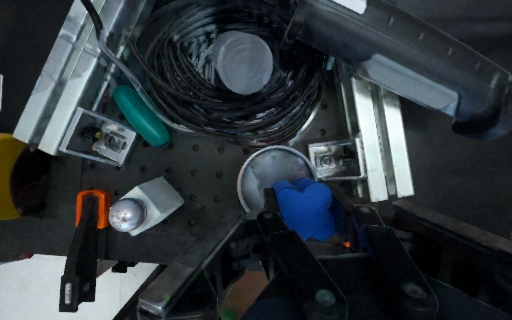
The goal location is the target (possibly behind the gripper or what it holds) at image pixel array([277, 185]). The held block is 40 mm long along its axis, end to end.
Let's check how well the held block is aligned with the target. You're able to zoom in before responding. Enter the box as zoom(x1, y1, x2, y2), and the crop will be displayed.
zoom(200, 120, 380, 300)
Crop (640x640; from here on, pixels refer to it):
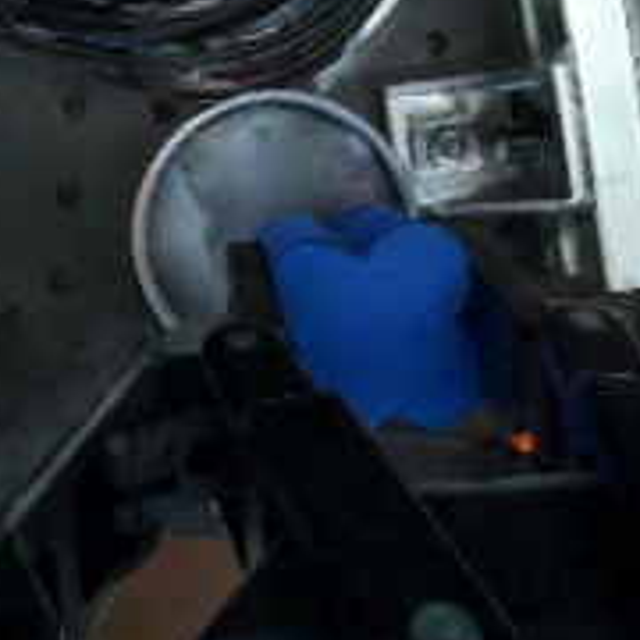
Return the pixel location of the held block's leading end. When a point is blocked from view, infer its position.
(336, 292)
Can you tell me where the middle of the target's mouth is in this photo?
(276, 233)
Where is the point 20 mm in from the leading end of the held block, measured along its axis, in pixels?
(353, 310)
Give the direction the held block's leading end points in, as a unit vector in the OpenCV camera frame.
[-0.02, -0.01, 1.00]
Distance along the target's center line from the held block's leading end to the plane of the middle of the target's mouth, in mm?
Hard to tell when looking along the axis: about 0 to 13 mm. A look from the side would settle it.
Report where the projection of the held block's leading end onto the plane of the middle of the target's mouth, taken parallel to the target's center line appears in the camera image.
(332, 288)
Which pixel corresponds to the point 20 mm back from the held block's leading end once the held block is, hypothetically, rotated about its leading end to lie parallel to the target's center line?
(354, 312)
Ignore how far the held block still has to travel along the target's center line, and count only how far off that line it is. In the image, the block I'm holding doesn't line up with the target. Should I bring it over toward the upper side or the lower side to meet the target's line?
upper
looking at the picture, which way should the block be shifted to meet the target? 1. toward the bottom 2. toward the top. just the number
2
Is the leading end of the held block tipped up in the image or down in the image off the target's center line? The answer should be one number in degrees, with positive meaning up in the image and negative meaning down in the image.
-1
